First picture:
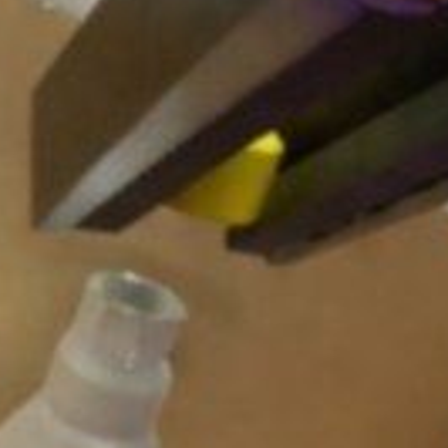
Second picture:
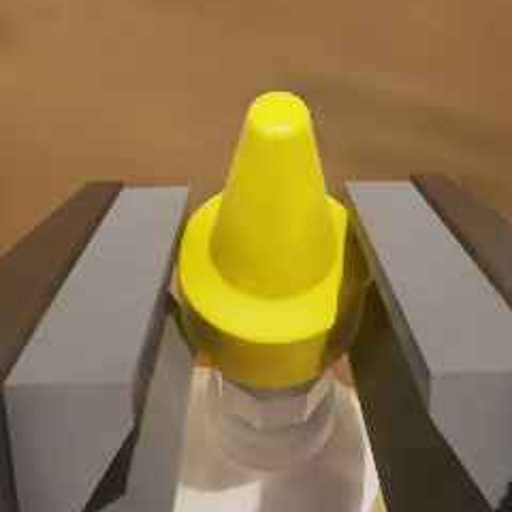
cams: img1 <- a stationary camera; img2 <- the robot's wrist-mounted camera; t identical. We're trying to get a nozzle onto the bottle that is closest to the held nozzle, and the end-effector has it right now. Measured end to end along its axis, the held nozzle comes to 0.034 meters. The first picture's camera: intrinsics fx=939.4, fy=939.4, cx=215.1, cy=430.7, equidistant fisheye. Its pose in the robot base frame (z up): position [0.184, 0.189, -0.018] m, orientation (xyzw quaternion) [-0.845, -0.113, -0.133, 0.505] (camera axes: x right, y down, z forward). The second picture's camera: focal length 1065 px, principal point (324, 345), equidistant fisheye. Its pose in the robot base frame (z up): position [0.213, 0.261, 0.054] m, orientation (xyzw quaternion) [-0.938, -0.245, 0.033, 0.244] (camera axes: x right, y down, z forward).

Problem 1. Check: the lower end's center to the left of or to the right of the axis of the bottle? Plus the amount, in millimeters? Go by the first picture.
right, 1.7 mm
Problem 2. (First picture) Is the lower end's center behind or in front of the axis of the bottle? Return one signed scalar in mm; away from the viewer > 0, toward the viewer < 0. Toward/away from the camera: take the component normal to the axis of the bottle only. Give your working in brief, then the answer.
The first picture: lower end at (186, 195), bottle at (137, 294)
The second picture: lower end at (271, 309), bottle at (273, 348)
Let g be the gap along the axis, d the offset away from the first picture's camera, and s the offset to the right in the first picture
s ≈ 1.7 mm
In the first picture it looks 14.9 mm out along the axis: 0.93 g + 0.36 d = 14.9
In the second picture it looks 4.4 mm out along the axis: 0.47 g + 0.78 d - 0.41 s = 4.4
Solving: g = 17.6 mm, d = -4.1 mm
Final answer: -4.1
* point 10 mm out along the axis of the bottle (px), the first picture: (159, 233)
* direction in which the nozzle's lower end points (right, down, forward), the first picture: [-0.35, 0.82, 0.46]
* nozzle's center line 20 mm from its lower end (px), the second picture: (274, 205)
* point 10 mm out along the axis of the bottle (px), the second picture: (274, 309)
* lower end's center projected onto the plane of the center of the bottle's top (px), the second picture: (269, 379)
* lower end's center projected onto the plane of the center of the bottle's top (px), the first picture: (145, 308)
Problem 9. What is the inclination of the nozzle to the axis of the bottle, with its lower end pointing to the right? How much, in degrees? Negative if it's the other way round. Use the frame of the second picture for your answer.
0
